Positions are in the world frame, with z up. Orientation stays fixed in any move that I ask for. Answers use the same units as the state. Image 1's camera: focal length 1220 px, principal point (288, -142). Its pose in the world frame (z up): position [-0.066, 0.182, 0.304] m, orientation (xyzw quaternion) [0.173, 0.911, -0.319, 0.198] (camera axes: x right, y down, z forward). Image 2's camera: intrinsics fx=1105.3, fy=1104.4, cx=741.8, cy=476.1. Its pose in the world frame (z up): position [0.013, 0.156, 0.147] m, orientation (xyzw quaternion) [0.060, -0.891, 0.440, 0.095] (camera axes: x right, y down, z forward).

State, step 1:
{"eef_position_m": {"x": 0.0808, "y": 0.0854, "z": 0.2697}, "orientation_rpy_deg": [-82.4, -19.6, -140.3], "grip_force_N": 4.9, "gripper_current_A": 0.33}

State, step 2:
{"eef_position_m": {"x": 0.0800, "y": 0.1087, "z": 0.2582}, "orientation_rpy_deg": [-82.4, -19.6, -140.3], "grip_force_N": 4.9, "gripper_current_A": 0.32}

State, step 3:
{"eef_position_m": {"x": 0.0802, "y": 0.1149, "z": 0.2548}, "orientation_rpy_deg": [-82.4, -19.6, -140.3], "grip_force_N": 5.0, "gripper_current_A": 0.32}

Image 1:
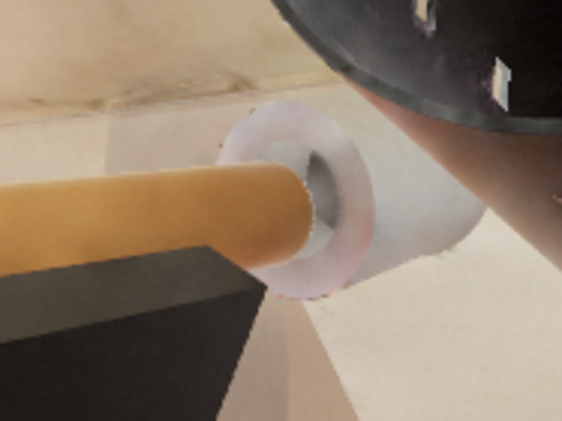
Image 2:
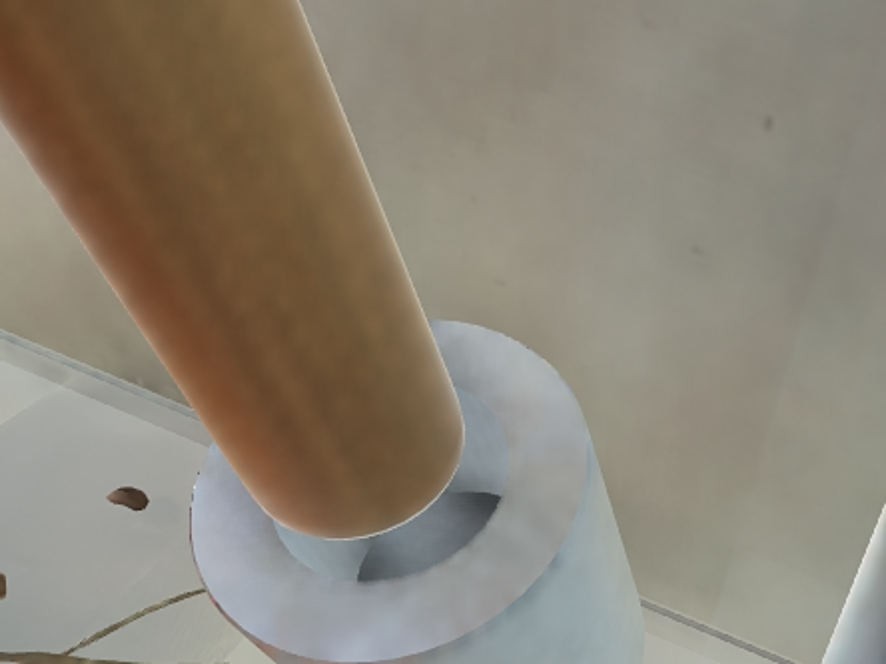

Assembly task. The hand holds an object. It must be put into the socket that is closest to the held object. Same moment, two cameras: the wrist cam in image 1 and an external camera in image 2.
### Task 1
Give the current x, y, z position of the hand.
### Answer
{"x": 0.0802, "y": 0.1149, "z": 0.2548}

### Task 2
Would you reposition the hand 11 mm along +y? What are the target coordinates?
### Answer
{"x": 0.0802, "y": 0.1259, "z": 0.2548}

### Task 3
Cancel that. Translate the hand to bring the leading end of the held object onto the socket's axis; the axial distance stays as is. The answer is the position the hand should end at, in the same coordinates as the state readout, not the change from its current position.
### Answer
{"x": 0.0798, "y": 0.1132, "z": 0.2557}

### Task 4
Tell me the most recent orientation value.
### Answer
[-82.4, -19.6, -140.3]
